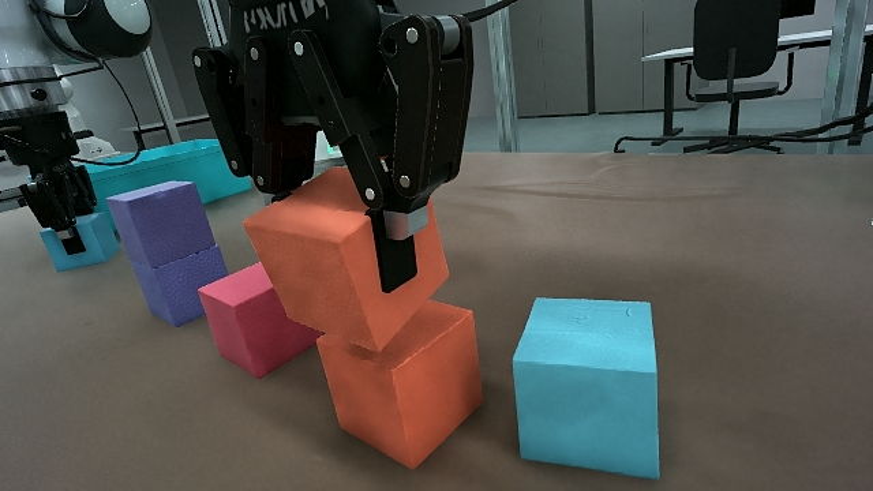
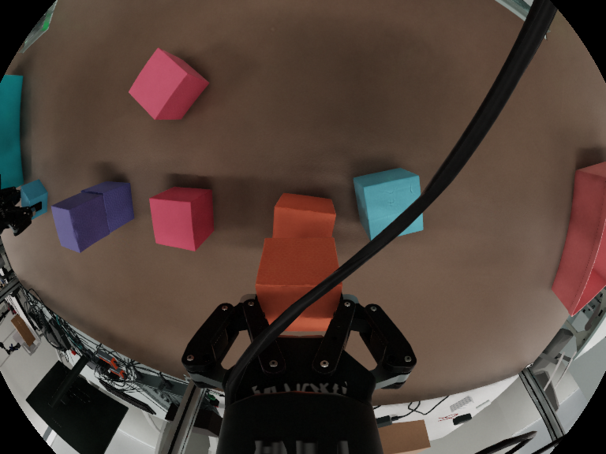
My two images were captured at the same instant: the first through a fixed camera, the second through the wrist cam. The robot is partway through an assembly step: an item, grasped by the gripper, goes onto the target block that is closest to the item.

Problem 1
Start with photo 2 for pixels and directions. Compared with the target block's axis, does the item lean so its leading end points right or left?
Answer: Left
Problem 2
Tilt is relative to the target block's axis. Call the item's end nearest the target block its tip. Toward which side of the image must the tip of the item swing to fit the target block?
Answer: Right
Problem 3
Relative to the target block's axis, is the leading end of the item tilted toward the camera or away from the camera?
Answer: Toward
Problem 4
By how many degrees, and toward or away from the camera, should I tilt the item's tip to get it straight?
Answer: 10 degrees, away from the camera.
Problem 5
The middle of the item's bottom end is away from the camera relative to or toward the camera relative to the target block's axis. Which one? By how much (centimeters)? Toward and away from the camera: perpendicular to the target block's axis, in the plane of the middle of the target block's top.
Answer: Away, 1.32 cm
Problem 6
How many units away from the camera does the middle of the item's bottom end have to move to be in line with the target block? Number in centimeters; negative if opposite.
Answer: -1.32
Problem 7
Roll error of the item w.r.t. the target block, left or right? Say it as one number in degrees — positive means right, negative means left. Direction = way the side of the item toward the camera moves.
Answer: -6
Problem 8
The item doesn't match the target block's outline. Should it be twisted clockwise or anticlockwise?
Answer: clockwise
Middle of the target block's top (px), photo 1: x=394, y=324
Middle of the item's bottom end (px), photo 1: x=369, y=298
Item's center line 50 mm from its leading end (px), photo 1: x=341, y=212
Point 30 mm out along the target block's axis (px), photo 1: x=384, y=274
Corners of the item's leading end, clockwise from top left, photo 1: x=286, y=321, x=362, y=257, x=451, y=276, x=379, y=354
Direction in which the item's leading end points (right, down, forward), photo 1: [0.19, 0.84, 0.51]
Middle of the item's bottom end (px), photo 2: x=299, y=262
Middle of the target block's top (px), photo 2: x=301, y=239
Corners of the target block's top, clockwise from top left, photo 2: x=274, y=206, x=336, y=214, x=326, y=269, x=270, y=262
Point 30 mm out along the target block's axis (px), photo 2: x=299, y=254
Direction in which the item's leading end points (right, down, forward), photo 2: [-0.01, -0.54, 0.84]
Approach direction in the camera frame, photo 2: [0.05, -0.39, 0.92]
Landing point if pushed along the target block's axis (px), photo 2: x=301, y=251
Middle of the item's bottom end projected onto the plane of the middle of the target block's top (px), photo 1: x=378, y=336
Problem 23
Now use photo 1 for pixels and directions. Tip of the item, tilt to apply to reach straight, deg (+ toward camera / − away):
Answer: 10°
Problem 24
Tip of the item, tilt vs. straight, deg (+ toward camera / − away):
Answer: -10°
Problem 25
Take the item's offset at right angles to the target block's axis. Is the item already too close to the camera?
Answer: Yes
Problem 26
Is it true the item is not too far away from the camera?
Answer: Yes
